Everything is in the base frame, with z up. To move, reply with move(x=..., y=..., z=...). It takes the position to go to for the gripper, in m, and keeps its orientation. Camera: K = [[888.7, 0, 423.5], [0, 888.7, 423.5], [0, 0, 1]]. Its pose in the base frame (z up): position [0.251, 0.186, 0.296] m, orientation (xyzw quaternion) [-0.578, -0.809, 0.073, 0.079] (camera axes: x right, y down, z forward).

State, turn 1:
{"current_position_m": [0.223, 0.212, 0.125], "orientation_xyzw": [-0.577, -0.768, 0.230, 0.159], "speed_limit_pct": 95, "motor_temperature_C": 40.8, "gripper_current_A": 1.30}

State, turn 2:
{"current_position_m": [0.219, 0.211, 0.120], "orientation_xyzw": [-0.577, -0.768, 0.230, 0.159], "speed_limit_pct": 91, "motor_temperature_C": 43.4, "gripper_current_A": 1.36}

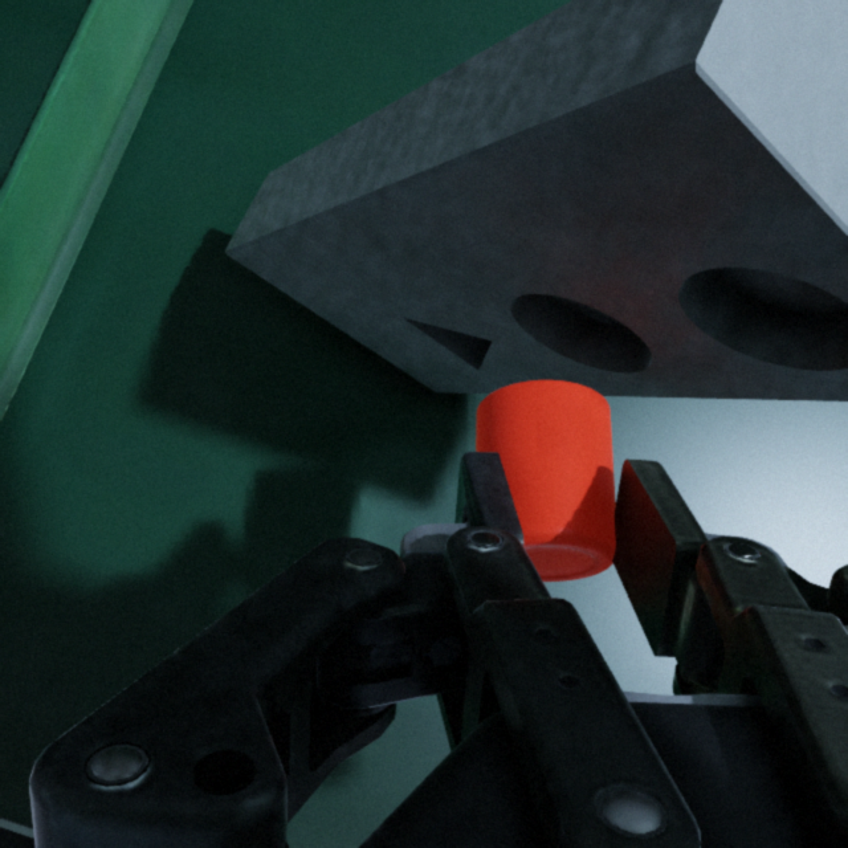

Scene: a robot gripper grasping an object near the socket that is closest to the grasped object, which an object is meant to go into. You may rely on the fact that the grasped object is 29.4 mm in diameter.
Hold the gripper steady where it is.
move(x=0.219, y=0.211, z=0.120)
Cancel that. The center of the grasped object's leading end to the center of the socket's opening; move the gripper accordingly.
move(x=0.200, y=0.214, z=0.121)
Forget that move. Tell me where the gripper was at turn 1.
[0.223, 0.212, 0.125]
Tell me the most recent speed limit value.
91%
